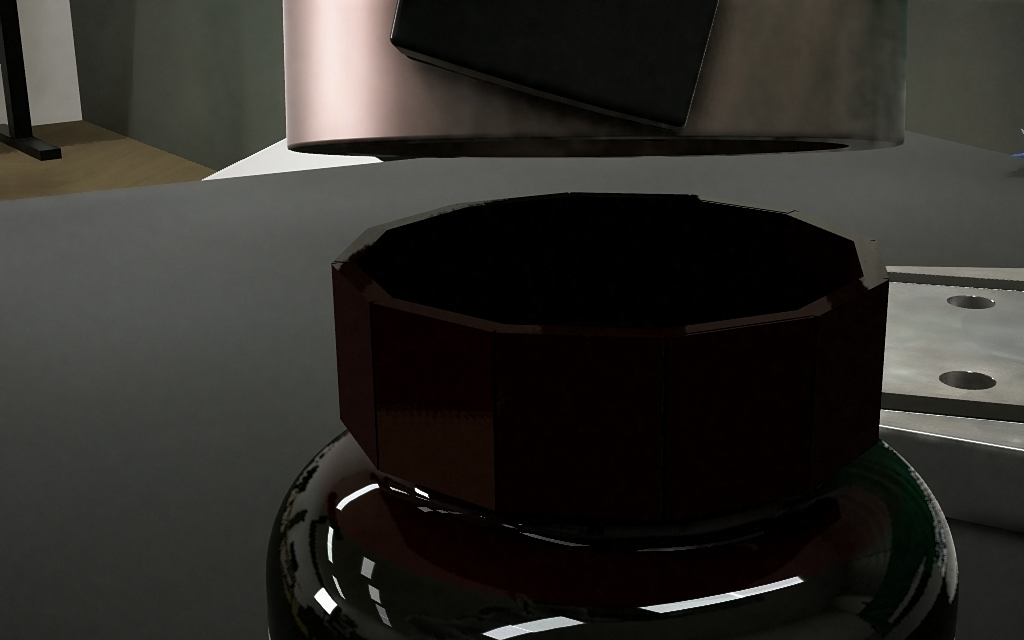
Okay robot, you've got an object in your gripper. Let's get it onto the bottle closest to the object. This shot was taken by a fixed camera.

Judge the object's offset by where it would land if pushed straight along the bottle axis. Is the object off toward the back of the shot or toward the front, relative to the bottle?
Toward the back

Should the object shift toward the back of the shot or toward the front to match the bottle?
Toward the front

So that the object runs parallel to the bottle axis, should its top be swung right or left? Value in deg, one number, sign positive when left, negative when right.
0

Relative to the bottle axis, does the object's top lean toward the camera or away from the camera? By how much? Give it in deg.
away, 13°

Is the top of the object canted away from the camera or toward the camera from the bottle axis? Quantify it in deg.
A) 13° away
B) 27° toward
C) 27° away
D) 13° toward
A
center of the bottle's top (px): x=608, y=250
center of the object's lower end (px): x=591, y=149
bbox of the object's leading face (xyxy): [287, 136, 903, 158]
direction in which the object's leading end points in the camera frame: [0.01, 1.00, 0.09]
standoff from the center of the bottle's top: 7.9 mm
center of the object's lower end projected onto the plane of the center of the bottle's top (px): x=591, y=234
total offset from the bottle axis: 5.8 mm
